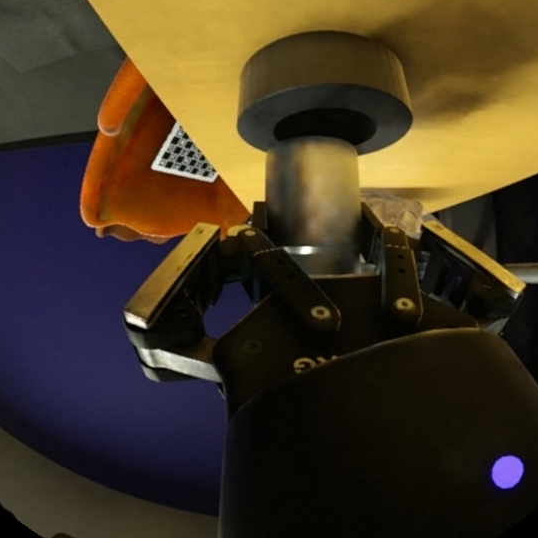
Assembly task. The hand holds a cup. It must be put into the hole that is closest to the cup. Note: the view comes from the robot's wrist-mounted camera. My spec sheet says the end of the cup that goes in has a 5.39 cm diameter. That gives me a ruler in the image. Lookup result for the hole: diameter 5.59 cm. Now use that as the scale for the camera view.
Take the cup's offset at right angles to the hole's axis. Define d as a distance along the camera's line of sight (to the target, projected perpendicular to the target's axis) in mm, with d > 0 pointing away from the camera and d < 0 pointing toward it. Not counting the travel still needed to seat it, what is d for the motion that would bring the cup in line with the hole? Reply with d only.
-15.3

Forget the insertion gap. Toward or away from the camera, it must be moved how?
Toward the camera

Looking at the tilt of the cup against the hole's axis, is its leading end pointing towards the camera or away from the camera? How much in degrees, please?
5 deg towards

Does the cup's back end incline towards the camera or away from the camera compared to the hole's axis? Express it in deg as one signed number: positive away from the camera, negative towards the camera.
5
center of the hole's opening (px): (325, 132)
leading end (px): (311, 147)
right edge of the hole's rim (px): (376, 131)
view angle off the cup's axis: 74 deg
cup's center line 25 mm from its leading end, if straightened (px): (312, 189)
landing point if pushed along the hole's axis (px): (311, 143)
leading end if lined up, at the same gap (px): (325, 137)
